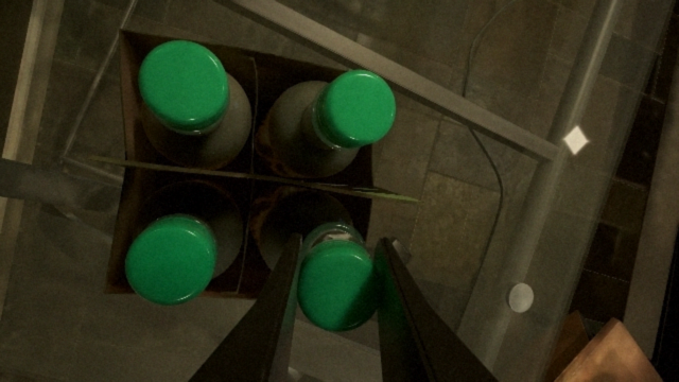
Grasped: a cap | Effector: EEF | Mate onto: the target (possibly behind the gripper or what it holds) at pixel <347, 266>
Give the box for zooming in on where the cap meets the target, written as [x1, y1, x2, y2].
[250, 180, 400, 330]
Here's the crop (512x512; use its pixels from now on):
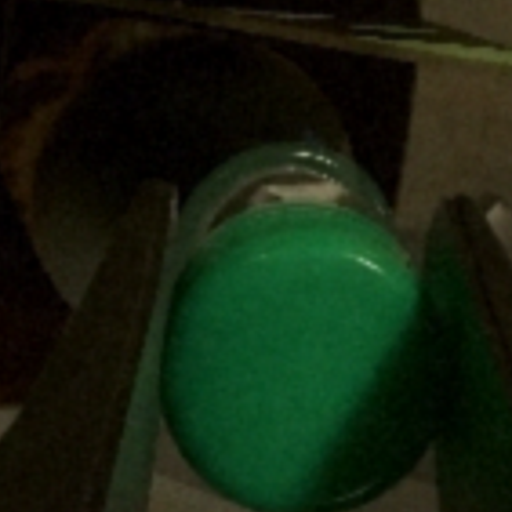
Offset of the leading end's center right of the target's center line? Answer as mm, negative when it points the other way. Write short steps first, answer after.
Leading end at (298, 331), target at (332, 296)
Gap along the axis ≈ 3.9 mm
Pushed straight on, it lands at (287, 321)
Its miss has a component of 44.7 px left
Scale that way ≈ 9.67 px/mm
Offset = 44.7 / 9.67 = 4.6 mm
Answer: -4.6
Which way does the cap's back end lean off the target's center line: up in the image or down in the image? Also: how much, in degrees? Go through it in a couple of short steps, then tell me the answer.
Leading end at (298, 331)
10 mm back along its center line: (302, 360)
If it were straight, that would be at (328, 358)
The difference has a component of 0.2 px down in the image
At about 11.1 px/mm, that's 0.2 / 11.1 = 0.0 mm
Its back end leans asin(0.0 / 10) = 0° that way
Answer: 0°
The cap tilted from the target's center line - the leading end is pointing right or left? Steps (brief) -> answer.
Leading end at (298, 331)
10 mm back along its center line: (302, 360)
If it were straight, that would be at (328, 358)
The difference has a component of 25.5 px left
At about 10.78 px/mm, that's 25.5 / 10.78 = 2.4 mm
Its back end leans asin(2.4 / 10) = 14° that way, so its leading end points right
Answer: right
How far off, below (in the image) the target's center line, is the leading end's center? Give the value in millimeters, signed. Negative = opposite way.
+2.3
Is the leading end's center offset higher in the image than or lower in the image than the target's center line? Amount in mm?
lower, 2.3 mm
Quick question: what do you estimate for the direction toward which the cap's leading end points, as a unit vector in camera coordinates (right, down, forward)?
[-0.04, -0.04, 1.00]
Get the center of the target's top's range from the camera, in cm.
14.0 cm
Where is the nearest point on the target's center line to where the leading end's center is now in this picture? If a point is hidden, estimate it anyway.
(344, 305)
